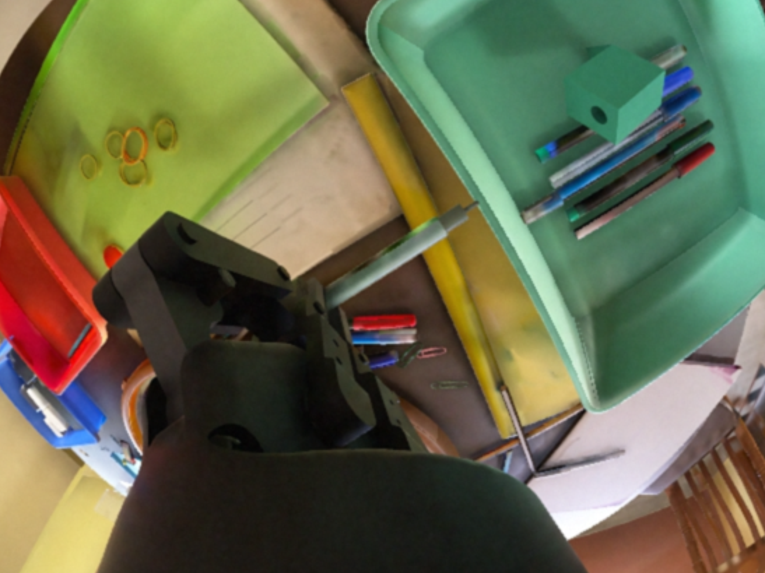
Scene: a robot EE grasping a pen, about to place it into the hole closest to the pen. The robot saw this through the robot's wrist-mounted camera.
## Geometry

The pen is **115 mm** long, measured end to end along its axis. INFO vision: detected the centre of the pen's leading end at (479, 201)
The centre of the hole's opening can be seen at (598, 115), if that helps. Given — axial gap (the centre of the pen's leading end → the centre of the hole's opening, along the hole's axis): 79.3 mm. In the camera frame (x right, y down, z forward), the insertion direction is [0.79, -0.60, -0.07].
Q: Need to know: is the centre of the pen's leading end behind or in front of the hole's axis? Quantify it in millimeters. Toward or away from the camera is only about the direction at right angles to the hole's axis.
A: 4 mm in front
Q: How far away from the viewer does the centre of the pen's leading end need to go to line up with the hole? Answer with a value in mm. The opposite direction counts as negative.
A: +4
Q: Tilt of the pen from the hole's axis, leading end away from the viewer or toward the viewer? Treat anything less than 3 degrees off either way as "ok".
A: toward
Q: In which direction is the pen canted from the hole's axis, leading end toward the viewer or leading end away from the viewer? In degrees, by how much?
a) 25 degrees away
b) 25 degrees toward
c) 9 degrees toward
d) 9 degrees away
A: c
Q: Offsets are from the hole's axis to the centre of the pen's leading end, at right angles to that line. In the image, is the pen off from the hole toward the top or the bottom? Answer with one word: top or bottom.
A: top
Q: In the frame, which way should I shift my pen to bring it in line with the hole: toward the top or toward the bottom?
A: bottom
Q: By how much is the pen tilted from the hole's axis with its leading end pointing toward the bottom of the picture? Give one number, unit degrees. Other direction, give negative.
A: +5
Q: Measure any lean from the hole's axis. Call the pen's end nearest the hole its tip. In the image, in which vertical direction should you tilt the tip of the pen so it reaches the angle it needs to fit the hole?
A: Up
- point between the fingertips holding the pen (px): (311, 313)
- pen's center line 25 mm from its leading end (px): (428, 234)
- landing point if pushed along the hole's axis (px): (598, 107)
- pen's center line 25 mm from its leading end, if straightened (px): (431, 237)
